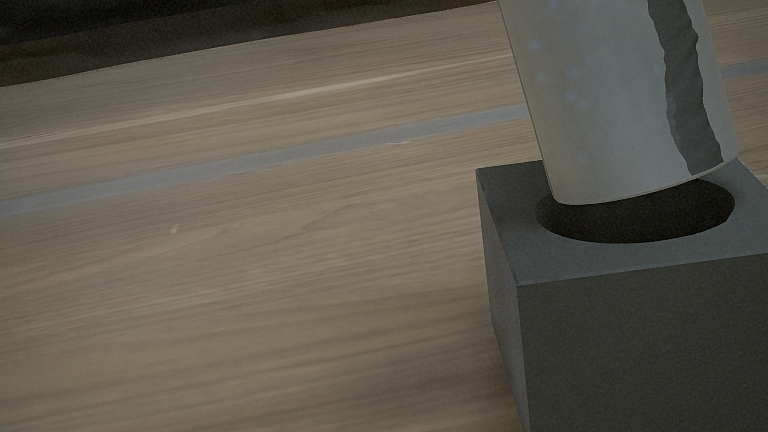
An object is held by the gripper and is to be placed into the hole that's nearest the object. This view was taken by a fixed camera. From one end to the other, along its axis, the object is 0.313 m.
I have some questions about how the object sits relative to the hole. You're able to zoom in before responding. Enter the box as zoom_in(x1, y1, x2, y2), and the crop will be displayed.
zoom_in(348, 0, 768, 420)
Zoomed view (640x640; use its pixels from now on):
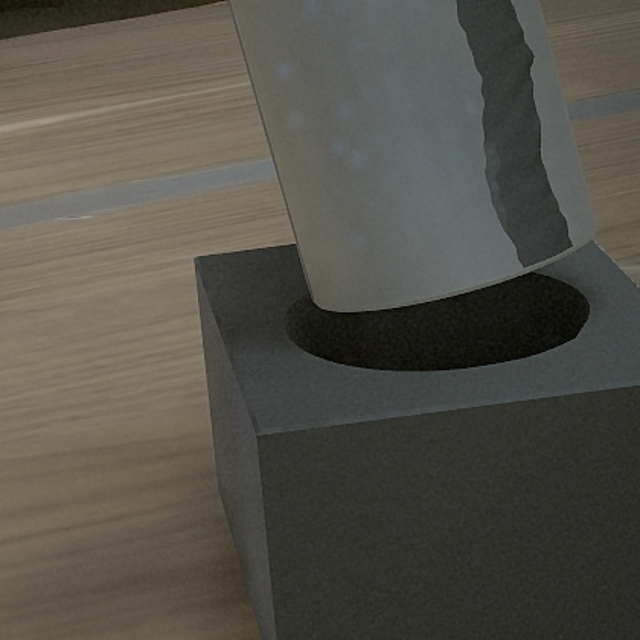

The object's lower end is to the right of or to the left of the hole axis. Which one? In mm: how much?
3.1 mm right

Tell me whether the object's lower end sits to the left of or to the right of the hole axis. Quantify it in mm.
3.1 mm right

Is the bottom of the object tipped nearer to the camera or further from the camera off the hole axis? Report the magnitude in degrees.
8° nearer

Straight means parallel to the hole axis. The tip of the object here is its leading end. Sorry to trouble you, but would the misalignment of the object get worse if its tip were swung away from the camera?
No

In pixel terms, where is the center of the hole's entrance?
(434, 314)

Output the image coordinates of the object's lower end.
(452, 268)

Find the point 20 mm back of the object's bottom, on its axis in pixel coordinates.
(419, 146)

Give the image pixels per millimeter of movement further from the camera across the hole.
2.2

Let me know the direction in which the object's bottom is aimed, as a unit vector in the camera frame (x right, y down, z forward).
[0.29, 0.94, 0.17]

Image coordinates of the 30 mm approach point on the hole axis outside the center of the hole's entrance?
(423, 131)

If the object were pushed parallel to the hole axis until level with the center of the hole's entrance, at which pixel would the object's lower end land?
(454, 312)

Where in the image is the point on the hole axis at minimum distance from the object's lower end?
(432, 271)

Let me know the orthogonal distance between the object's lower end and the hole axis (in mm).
3.1
